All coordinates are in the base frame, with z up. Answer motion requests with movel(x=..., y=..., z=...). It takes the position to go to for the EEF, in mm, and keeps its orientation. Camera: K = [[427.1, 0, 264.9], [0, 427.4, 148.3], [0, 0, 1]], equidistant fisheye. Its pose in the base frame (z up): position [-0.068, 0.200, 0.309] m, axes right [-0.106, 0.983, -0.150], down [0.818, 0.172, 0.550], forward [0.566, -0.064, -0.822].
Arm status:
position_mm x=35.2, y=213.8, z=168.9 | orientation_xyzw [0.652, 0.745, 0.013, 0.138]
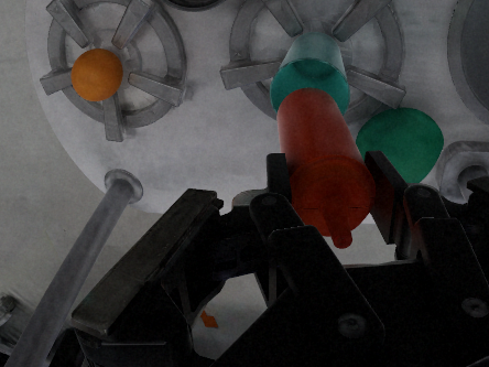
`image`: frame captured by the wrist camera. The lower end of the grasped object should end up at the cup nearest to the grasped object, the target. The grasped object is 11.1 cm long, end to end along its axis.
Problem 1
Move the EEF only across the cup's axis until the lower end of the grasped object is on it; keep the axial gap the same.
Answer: movel(x=33.4, y=213.0, z=168.9)
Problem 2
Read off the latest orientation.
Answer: [0.652, 0.745, 0.013, 0.138]
